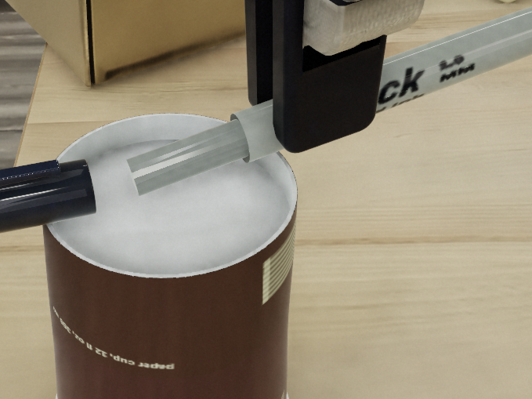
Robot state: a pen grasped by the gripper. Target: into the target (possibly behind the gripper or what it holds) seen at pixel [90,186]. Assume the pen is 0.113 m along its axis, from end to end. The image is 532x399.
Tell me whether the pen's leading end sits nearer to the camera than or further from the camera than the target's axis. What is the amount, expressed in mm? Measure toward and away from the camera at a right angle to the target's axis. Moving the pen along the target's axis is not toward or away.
Unclear from this view: probably between 6 mm nearer and 7 mm further. I'd look again from closer, or from another side.
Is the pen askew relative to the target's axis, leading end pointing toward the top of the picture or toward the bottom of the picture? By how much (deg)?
Down, 8.9°
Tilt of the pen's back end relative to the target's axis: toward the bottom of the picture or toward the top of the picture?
Up
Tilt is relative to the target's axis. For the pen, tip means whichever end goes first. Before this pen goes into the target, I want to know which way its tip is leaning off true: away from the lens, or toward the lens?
Away from the lens
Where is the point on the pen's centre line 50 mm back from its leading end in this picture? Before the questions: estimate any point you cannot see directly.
[333, 103]
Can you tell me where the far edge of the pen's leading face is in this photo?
[131, 178]
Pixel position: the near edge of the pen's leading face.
[133, 178]
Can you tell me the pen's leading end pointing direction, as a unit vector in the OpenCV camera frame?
[-0.94, 0.35, 0.00]
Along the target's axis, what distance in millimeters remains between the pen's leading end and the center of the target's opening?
10 mm
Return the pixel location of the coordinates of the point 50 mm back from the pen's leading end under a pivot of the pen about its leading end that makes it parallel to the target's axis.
[331, 138]
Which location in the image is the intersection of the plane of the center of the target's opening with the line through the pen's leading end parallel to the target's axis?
[89, 186]
